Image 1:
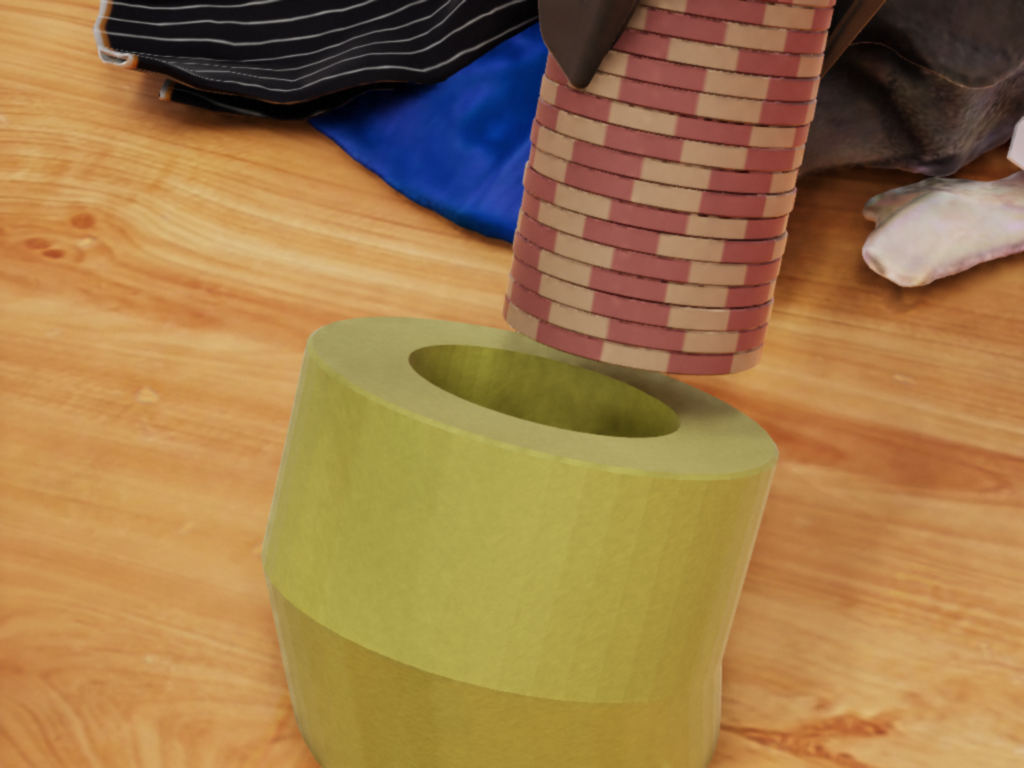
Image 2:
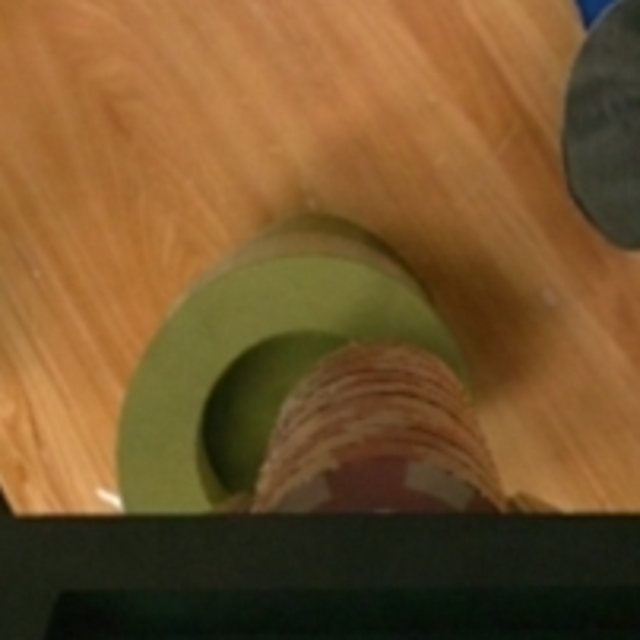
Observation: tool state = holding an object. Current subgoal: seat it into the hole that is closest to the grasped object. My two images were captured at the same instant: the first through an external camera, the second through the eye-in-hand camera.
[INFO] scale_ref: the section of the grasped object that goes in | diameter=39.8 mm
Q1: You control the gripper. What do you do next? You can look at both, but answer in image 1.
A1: Swing the object's back end 4° right and 2° away from the camera, pivoting on its leading end. Shift the object 10 mm left and 10 mm towards the camera. Then guide it straight in.
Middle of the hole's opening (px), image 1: x=544, y=389
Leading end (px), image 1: x=631, y=335
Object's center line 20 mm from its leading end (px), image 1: x=655, y=205
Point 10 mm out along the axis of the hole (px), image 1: x=560, y=324
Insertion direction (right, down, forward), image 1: [-0.23, 0.94, 0.23]
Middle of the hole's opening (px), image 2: x=301, y=438
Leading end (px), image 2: x=377, y=448
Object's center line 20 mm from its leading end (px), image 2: x=377, y=487
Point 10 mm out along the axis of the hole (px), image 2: x=301, y=456
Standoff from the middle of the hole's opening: 9 mm
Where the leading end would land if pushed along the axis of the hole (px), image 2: x=373, y=432
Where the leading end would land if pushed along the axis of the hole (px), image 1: x=616, y=392
